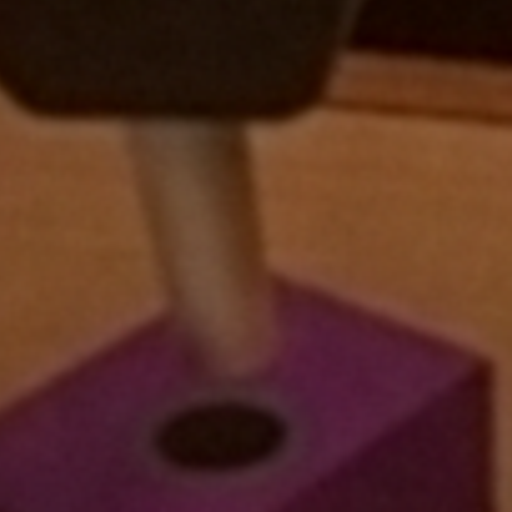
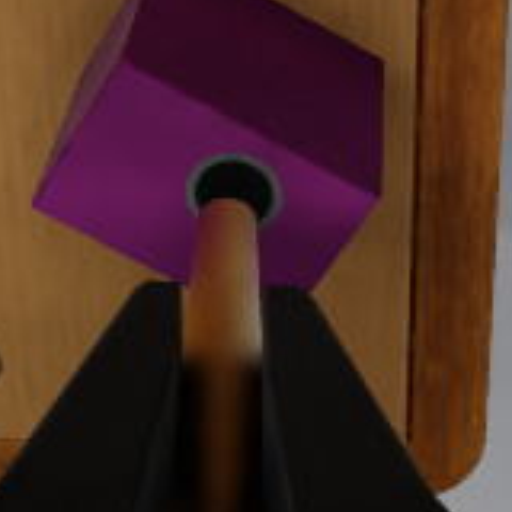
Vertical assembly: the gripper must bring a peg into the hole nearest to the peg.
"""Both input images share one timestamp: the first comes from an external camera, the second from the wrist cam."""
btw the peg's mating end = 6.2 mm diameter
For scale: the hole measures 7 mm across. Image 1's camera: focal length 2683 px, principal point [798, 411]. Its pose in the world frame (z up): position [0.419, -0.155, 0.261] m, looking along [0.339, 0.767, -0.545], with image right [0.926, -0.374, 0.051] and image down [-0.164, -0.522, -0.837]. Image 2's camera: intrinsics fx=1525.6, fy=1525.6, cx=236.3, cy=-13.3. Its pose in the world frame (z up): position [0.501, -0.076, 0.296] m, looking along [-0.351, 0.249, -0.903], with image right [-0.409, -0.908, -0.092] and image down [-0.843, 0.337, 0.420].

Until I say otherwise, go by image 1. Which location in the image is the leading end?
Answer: [228, 348]
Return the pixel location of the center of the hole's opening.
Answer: [220, 436]
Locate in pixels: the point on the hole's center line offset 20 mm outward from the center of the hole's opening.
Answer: [193, 94]
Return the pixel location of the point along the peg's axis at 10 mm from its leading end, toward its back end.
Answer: [196, 183]
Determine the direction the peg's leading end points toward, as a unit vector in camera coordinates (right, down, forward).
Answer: [0.03, 0.80, 0.60]
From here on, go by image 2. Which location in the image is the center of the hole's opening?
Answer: [233, 194]
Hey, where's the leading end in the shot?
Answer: [226, 221]
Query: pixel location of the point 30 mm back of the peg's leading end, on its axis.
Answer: [216, 497]
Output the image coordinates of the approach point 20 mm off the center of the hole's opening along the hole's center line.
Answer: [209, 335]
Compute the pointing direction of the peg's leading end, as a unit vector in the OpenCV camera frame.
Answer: [0.02, -0.49, 0.87]
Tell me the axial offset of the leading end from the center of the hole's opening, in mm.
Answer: 5.5 mm
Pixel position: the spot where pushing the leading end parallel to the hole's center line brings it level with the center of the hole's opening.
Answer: [232, 187]
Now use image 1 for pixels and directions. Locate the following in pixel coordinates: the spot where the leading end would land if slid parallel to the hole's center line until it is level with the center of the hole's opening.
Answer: [235, 436]
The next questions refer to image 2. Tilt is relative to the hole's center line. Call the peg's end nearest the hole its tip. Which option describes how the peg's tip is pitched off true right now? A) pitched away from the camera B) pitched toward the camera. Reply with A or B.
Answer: B
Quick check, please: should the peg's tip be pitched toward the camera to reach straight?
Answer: No
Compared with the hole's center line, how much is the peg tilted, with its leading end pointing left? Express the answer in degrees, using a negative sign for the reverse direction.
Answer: 5
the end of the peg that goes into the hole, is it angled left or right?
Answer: left
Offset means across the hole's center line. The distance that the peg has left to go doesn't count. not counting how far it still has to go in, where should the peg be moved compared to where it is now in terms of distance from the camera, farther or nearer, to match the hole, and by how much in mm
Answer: farther, 0.7 mm
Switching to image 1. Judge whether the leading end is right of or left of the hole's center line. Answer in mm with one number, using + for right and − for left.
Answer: 0.8
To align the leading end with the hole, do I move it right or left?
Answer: left
